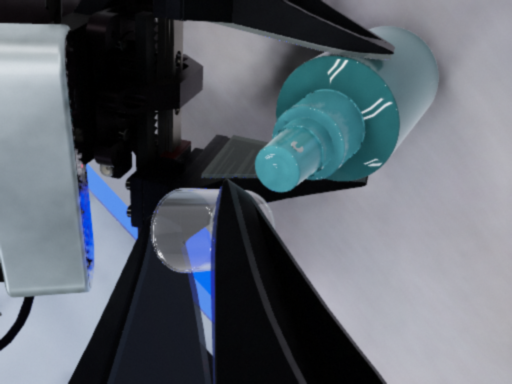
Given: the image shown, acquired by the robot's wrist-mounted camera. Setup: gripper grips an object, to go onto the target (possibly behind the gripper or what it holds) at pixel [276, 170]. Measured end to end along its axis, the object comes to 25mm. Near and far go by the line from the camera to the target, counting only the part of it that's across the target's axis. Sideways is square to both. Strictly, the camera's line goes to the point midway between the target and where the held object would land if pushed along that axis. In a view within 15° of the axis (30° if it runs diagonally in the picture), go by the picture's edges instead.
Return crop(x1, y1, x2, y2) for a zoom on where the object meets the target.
crop(90, 90, 360, 360)
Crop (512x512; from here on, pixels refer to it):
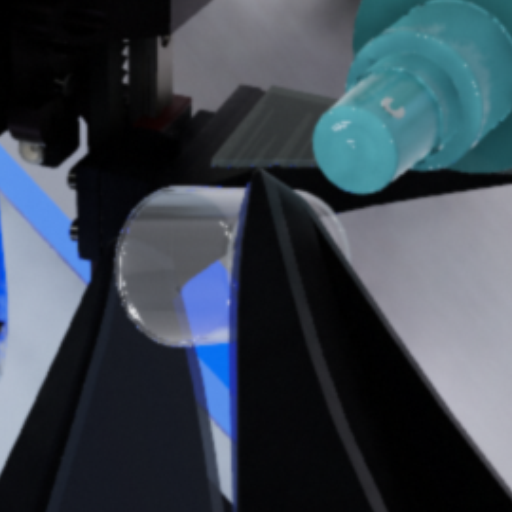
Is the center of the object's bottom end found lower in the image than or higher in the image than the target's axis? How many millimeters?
lower, 6 mm
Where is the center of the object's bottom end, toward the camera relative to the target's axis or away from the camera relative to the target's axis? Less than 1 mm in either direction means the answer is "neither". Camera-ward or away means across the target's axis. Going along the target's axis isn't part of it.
away
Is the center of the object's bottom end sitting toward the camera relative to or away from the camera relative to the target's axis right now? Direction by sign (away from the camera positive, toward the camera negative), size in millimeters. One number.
7
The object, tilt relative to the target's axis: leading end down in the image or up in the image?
down
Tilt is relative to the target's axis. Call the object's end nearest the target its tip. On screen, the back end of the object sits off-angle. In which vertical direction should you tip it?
Down
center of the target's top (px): (353, 151)
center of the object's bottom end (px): (287, 263)
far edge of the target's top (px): (324, 178)
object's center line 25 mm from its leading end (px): (173, 266)
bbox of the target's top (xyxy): [310, 107, 396, 195]
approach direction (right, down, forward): [0.47, -0.41, 0.79]
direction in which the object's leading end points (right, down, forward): [0.52, 0.04, 0.85]
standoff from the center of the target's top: 21 mm
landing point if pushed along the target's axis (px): (352, 202)
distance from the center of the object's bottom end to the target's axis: 9 mm
